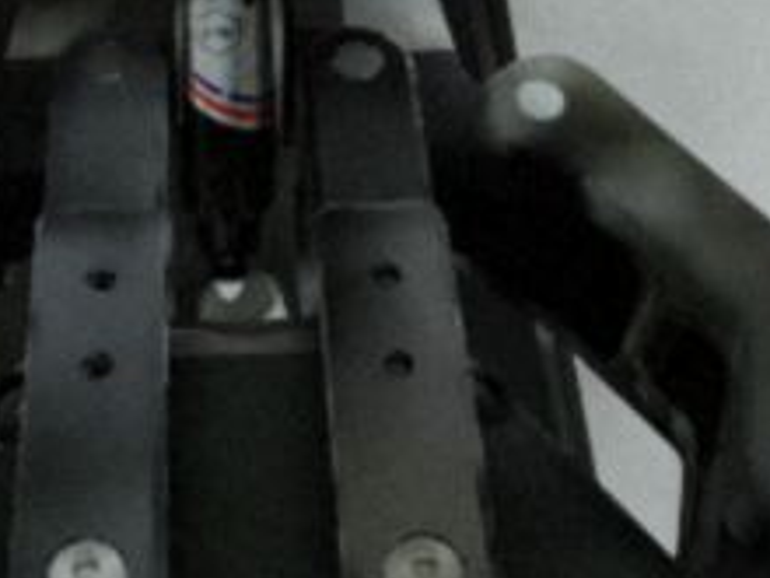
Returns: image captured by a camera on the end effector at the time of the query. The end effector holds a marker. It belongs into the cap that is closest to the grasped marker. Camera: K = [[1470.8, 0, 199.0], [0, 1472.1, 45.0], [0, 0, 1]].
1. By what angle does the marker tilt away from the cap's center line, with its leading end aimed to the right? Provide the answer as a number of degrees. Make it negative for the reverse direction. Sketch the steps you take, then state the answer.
Leading end at (229, 298)
50 mm back along its center line: (225, 25)
If it were straight, that would be at (135, 35)
The difference has a component of 87.5 px to the right
At about 7.22 px/mm, that's 87.5 / 7.22 = 12.1 mm
Its back end leans asin(12.1 / 50) = 14° that way, so its leading end points to the left
So: -14
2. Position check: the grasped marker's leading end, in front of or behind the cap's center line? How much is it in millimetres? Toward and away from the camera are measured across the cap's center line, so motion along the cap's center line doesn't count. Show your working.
Leading end at (229, 298), cap at (237, 297)
Gap along the axis ≈ 4.7 mm
Pushed straight in, it lands at (237, 319)
Its miss has a component of 20.6 px toward the viewer
Scale that way ≈ 4.17 px/mm
Offset = 20.6 / 4.17 = 4.9 mm
So: in front, 4.9 mm
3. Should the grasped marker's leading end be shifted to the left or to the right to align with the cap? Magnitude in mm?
right, 1.2 mm
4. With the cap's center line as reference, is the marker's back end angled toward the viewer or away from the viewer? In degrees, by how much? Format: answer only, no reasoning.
toward, 3°
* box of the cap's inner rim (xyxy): [202, 272, 271, 323]
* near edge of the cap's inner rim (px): (245, 320)
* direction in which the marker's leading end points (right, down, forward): [0.02, 0.84, 0.54]
